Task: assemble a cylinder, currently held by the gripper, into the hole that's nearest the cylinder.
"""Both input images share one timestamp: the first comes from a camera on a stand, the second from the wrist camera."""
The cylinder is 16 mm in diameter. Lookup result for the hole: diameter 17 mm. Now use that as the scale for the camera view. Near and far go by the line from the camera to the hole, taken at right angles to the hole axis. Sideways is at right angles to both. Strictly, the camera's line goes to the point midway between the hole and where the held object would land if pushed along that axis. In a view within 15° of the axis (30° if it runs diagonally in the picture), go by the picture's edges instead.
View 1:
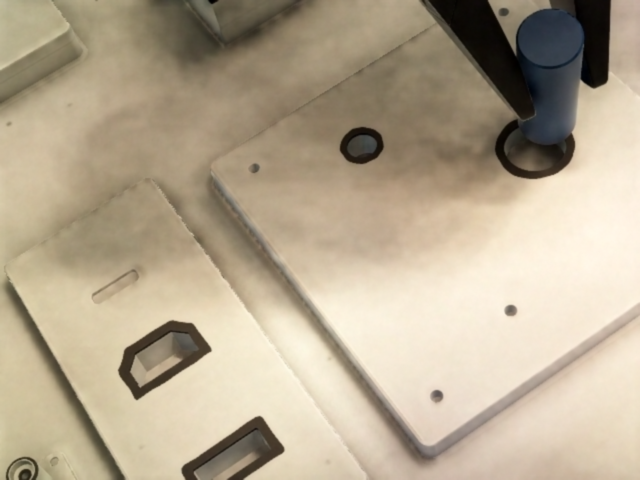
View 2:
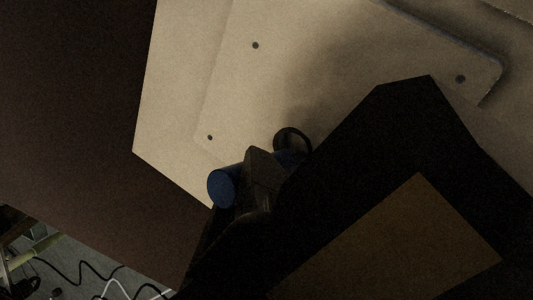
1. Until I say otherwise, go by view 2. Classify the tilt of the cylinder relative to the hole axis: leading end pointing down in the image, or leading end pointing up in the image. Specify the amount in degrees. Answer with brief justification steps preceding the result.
Leading end at (288, 164)
30 mm back along its center line: (250, 178)
If it were straight, that would be at (258, 193)
The difference has a component of 16.5 px up in the image
At about 2.31 px/mm, that's 16.5 / 2.31 = 7.1 mm
Its back end leans asin(7.1 / 30) = 14° that way, so its leading end points down in the image
So: down, 14°
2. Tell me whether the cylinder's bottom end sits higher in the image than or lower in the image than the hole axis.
lower
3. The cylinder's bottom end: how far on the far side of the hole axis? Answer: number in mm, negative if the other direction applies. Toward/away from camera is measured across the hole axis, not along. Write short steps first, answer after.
View 2: leading end at (288, 164), hole at (292, 148)
View 1: leading end at (546, 118), hole at (535, 145)
Let g be the gap along the axis, d the offset away from view 2's camera, and s the offset downward in view 2
s ≈ 4.4 mm
In view 2 it looks 6.8 mm out along the axis: 0.58 g + 0.81 d - 0.02 s = 6.8
In view 1 it looks 3.4 mm across the axis (right is positive): 0.94 d - 0.35 s = 3.4
Solving: g = 4.5 mm, d = 5.3 mm
So: +5.3
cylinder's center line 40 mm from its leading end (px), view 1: (549, 54)
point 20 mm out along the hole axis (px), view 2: (273, 165)
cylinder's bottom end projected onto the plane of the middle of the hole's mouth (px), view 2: (292, 160)
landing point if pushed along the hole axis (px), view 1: (547, 128)
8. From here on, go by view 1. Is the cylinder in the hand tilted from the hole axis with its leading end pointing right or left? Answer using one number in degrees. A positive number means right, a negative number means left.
-1
